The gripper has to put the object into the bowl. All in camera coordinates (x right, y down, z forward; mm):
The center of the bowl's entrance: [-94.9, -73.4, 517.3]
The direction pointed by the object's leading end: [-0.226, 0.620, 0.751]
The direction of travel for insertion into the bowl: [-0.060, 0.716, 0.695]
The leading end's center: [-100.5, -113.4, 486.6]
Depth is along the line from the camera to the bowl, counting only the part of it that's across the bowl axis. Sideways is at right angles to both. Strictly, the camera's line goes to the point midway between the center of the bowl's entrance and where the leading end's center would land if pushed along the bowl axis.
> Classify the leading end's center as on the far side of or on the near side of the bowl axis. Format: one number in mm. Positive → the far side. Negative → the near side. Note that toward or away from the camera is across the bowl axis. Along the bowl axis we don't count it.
+7

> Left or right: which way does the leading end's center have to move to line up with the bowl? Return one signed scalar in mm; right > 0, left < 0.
+7

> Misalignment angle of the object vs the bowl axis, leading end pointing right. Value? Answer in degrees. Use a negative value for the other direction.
-8

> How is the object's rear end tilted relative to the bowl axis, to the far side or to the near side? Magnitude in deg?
Near side, 8°
